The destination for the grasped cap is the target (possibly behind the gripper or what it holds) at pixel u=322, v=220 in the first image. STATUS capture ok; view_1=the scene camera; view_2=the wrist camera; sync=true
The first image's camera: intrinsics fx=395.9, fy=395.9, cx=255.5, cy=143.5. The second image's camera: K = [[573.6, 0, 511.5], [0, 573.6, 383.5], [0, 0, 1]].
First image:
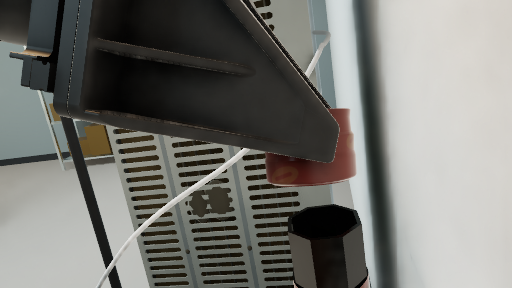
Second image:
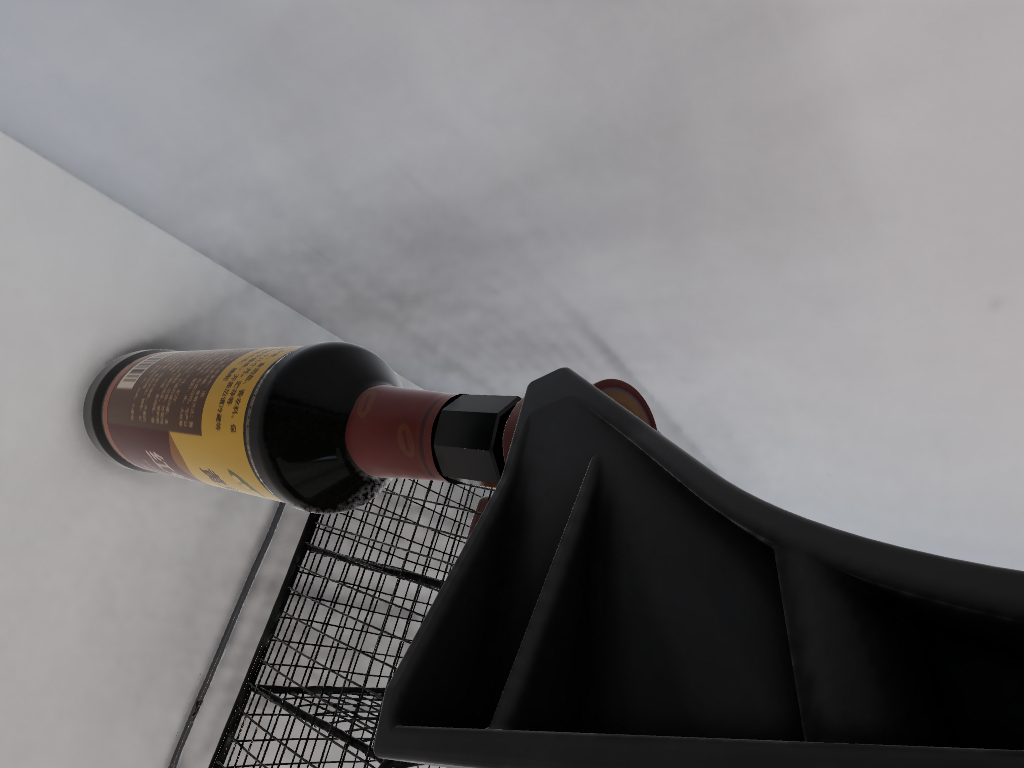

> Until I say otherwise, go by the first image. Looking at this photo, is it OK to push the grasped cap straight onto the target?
Not yet. Swing the grasped cap's tail end 2.6° to the left and 15.5° toward the viewer, pivoting on its leading end. Move the grasped cap 2 mm to the right and 6 mm toward the viewer. Then push it straight on.
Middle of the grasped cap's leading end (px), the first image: [311, 181]
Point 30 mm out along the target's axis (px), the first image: [312, 139]
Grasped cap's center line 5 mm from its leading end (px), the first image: [310, 167]
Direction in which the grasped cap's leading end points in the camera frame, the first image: [0.09, 1.00, 0.00]
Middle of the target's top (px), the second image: [518, 444]
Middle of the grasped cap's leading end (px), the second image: [545, 449]
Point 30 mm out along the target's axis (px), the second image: [615, 453]
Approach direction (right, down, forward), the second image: [-0.81, -0.01, 0.59]
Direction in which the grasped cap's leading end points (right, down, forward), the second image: [-0.64, 0.12, 0.76]
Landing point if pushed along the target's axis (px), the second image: [506, 446]
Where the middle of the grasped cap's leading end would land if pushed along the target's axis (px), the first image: [315, 214]
